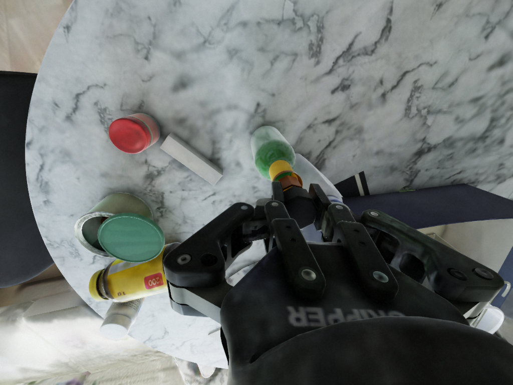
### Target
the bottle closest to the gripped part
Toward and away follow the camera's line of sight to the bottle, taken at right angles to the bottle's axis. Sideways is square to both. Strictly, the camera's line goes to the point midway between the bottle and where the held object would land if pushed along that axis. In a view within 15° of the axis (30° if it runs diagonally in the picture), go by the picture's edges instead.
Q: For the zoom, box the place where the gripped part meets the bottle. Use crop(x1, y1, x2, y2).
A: crop(260, 140, 360, 240)
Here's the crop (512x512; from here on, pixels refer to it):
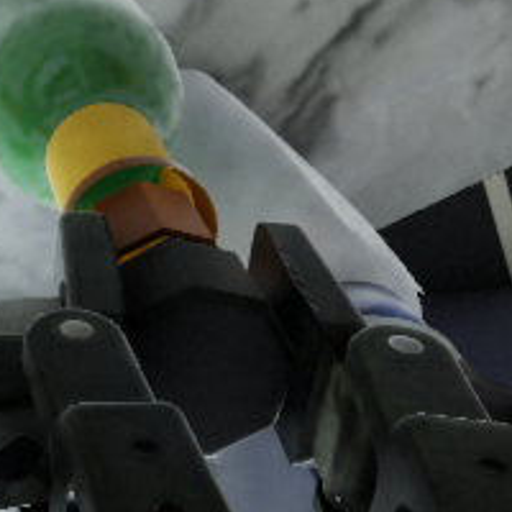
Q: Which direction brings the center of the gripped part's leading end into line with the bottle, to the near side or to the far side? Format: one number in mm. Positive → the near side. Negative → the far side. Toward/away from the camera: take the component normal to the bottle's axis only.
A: 3.3
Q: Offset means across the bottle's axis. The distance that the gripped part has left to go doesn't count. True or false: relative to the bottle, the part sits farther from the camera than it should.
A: True
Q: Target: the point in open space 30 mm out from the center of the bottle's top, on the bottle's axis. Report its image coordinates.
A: [217, 401]
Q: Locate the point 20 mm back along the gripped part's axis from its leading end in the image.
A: [200, 374]
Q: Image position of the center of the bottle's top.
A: [164, 290]
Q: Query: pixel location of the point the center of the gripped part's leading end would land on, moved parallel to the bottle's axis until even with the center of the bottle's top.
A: [171, 306]
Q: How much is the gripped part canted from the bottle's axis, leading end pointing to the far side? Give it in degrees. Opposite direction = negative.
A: 7.4
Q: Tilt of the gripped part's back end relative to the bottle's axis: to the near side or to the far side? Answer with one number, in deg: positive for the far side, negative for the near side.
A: -7.4
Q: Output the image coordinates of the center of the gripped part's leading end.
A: [175, 314]
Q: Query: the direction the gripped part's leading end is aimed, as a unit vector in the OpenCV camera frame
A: [-0.01, -0.37, 0.93]
